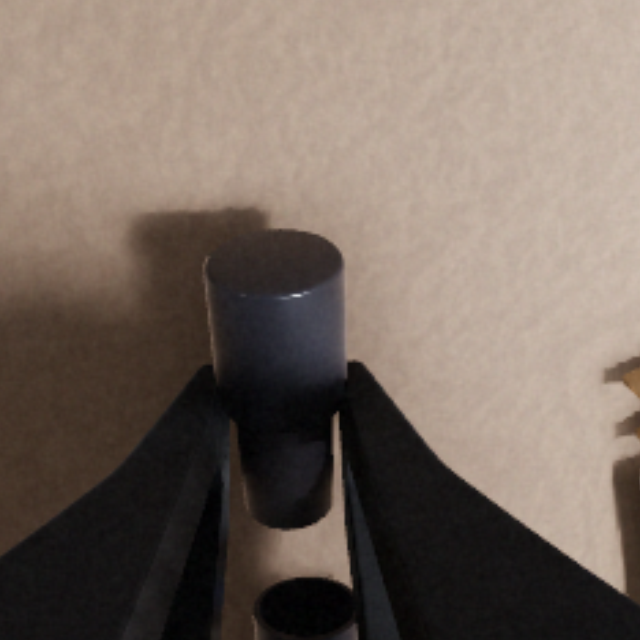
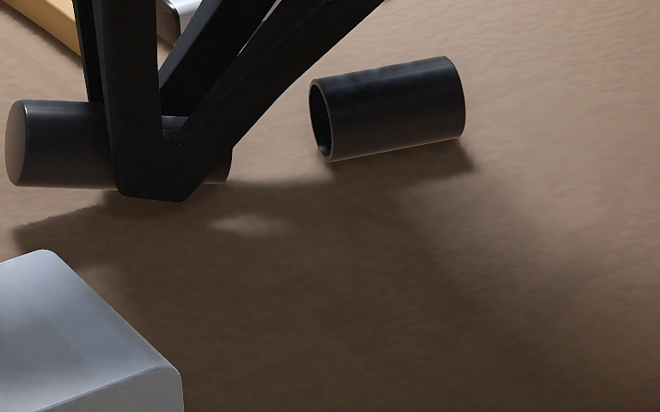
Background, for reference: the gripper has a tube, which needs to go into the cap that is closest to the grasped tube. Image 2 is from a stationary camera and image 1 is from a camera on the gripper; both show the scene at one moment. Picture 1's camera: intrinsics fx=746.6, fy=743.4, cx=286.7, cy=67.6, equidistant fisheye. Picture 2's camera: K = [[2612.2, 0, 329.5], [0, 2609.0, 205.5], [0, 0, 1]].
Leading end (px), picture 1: [289, 498]
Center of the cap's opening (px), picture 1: [307, 606]
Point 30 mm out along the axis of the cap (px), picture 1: [301, 459]
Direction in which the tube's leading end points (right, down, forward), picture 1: [0.04, 0.97, 0.24]
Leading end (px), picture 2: [221, 151]
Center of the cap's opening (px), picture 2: [320, 120]
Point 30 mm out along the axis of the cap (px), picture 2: [180, 146]
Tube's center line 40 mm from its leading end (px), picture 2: [32, 143]
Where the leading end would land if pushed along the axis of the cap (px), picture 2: [323, 132]
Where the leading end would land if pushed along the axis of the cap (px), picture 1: [294, 601]
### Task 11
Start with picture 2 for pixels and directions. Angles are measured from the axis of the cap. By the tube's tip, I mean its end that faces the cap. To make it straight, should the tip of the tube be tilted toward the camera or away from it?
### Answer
The tip should be tilted 8° toward the camera.
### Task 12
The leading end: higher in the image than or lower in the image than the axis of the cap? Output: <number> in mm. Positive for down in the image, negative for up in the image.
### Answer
+2
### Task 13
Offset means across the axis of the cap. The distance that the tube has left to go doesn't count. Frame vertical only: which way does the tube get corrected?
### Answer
Toward the top
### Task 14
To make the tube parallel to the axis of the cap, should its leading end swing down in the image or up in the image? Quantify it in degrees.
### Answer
Up, 12 deg
